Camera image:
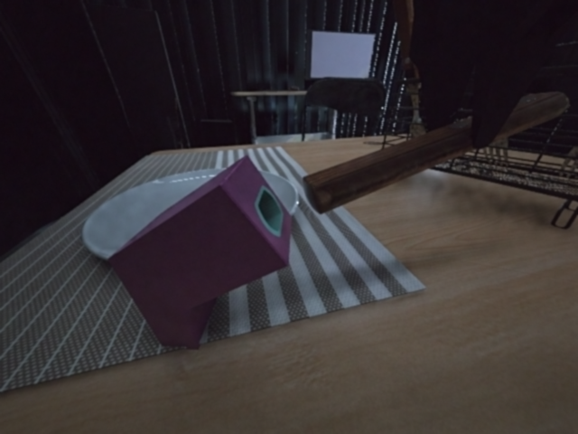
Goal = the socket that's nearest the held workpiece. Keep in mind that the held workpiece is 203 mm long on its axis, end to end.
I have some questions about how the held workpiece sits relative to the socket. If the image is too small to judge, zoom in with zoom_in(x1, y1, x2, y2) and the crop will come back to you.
zoom_in(170, 0, 510, 340)
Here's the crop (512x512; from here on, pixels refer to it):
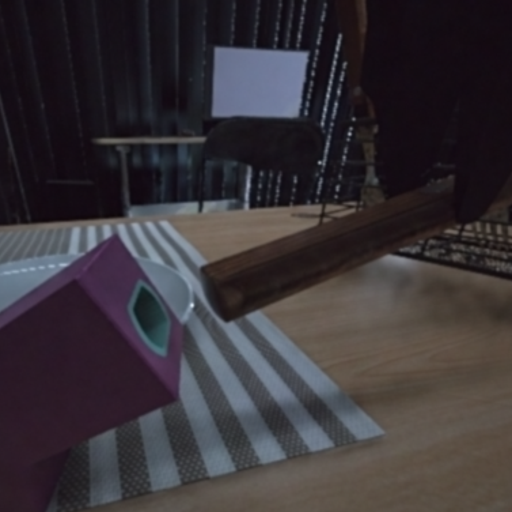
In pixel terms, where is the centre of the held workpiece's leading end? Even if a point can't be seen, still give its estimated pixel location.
(205, 296)
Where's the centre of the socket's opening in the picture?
(151, 315)
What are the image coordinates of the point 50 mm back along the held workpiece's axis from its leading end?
(386, 227)
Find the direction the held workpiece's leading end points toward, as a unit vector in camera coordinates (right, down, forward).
[-0.94, 0.35, -0.01]
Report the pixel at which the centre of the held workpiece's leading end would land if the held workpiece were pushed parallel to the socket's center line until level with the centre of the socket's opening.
(158, 322)
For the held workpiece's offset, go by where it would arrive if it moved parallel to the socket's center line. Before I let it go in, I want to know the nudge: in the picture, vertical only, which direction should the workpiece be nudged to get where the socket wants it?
Up
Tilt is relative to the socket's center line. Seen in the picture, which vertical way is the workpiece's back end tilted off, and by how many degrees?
Down, 8°
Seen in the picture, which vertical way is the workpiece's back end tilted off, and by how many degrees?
Down, 8°
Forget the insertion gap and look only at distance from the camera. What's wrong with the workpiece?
Too far from the camera.
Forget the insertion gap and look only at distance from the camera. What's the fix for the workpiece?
Move it toward the camera.
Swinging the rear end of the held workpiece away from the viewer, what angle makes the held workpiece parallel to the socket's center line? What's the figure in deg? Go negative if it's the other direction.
-18
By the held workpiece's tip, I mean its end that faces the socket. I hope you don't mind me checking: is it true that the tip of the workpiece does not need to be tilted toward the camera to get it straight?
Yes
